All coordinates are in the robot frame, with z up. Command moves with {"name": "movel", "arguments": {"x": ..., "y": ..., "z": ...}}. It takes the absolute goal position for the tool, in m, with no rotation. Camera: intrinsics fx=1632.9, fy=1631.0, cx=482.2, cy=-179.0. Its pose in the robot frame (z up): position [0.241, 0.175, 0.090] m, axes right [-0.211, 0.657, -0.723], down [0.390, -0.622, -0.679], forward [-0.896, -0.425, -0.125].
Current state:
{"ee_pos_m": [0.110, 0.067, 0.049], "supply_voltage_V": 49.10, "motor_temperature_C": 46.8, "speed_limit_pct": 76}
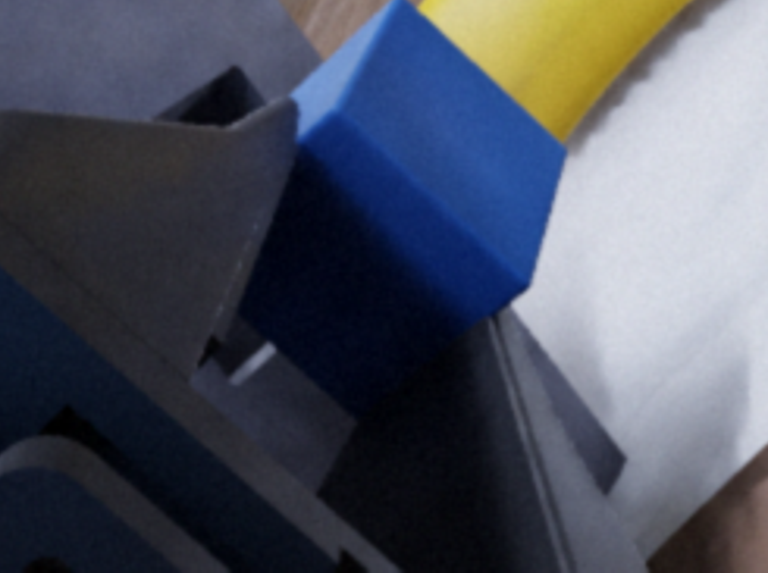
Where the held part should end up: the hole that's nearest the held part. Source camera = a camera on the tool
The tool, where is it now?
[0.110, 0.067, 0.049]

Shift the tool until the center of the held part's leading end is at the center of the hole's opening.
{"name": "movel", "arguments": {"x": 0.105, "y": 0.062, "z": 0.057}}
